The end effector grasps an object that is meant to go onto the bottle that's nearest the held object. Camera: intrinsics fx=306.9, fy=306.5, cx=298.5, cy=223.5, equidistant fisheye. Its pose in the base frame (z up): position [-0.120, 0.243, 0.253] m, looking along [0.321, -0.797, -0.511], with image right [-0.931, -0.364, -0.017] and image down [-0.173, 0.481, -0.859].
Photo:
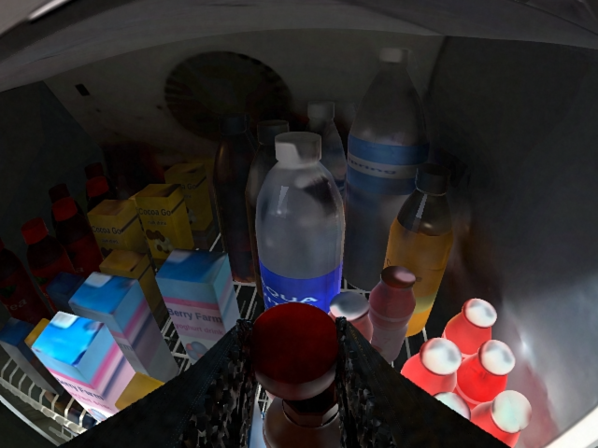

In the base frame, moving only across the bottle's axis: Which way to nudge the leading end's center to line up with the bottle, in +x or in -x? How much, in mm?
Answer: -x, 5.0 mm

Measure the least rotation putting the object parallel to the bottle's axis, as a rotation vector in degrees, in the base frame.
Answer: [11, 5, 0]

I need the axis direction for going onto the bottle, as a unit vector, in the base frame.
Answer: [0.00, 0.00, -1.00]

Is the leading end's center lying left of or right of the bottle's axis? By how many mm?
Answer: left, 5.9 mm

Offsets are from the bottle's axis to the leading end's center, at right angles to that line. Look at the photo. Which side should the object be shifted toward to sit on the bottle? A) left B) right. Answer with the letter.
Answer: B

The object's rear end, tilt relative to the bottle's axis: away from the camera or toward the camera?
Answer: toward

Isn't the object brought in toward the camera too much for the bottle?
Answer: Yes

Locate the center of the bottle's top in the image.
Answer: [311, 391]

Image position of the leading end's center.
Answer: [295, 358]

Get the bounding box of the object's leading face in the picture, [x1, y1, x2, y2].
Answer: [251, 321, 339, 400]

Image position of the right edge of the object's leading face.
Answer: [339, 357]

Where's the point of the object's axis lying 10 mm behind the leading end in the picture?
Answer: [294, 347]

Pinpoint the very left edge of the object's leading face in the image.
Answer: [251, 357]

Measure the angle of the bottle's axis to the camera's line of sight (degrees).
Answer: 28°

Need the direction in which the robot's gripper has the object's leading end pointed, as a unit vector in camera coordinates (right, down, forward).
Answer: [0.01, 0.74, 0.68]

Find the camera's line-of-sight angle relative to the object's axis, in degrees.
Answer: 22°

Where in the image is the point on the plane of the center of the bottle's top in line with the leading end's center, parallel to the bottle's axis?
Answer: [296, 394]

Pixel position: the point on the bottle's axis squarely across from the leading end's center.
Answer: [312, 354]
